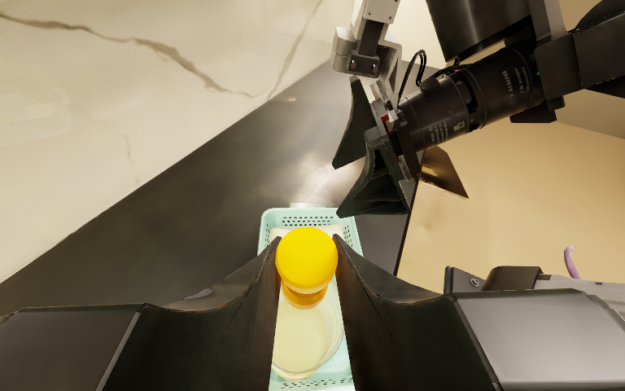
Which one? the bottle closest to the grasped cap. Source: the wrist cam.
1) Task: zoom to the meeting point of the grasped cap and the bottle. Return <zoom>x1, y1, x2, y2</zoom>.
<zoom>270, 210, 390, 330</zoom>
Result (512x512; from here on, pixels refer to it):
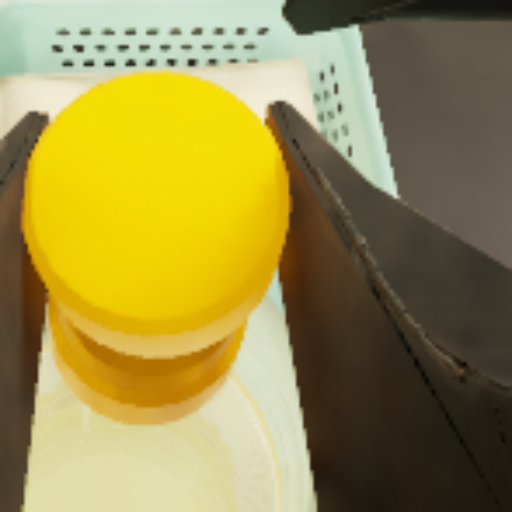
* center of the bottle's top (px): (151, 281)
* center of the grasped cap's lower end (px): (159, 226)
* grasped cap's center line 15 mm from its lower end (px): (155, 189)
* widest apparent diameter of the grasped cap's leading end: 248 px
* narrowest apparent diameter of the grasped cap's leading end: 242 px
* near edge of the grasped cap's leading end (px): (141, 357)
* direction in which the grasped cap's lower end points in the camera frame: [0.01, 0.55, 0.84]
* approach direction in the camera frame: [-0.08, 0.66, 0.74]
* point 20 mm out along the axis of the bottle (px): (160, 221)
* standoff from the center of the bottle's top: 19.0 mm
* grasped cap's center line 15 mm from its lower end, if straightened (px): (166, 172)
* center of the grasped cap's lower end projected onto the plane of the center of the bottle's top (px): (150, 282)

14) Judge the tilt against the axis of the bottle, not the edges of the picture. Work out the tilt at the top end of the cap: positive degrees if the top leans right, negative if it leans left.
-4°

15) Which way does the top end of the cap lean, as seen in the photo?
Left

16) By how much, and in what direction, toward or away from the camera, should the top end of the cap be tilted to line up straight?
9° away from the camera

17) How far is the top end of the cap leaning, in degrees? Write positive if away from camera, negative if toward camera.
-9°
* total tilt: 10°
